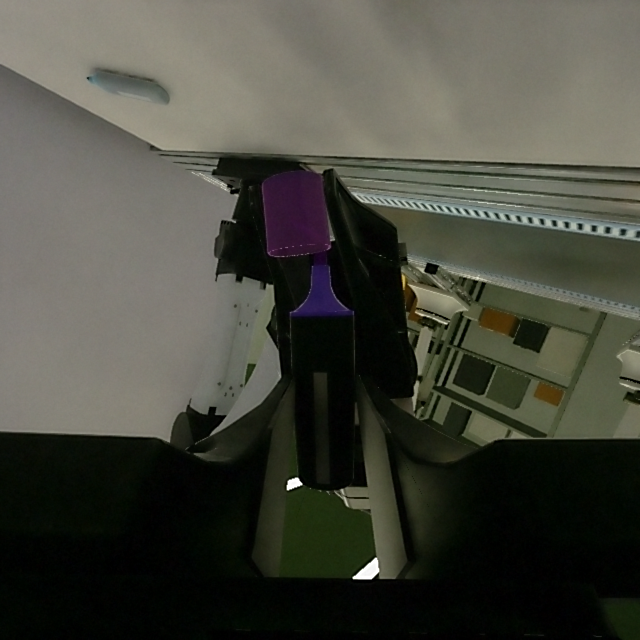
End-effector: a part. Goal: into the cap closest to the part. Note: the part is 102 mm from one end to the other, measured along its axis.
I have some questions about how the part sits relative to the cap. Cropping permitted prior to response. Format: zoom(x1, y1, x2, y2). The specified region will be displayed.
zoom(210, 170, 400, 360)
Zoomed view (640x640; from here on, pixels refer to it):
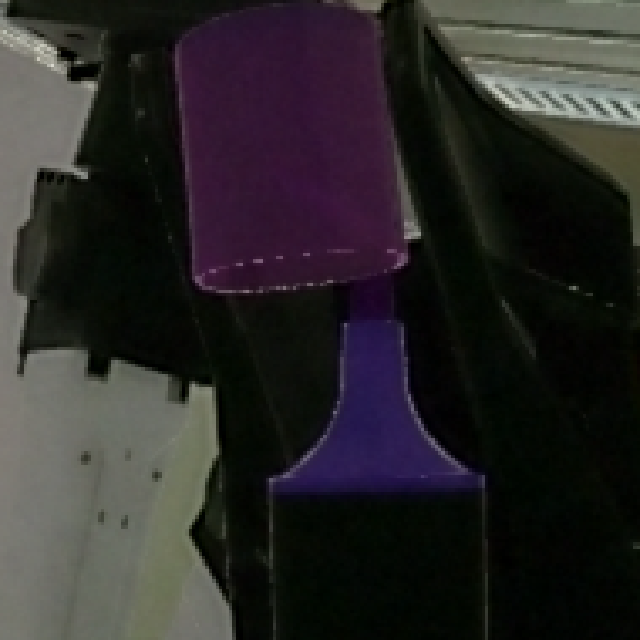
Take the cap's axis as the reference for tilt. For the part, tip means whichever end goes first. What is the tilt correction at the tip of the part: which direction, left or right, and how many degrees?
Left, 5°
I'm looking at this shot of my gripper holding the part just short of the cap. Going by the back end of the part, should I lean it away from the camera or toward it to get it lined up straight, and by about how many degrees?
Toward the camera, 5°
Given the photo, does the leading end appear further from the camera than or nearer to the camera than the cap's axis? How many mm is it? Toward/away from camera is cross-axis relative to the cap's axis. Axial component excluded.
Further, 0.8 mm
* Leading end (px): [372, 270]
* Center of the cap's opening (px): [301, 271]
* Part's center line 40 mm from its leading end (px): [379, 586]
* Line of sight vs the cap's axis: 76°
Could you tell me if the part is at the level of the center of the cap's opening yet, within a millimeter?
Yes
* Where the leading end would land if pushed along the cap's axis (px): [371, 265]
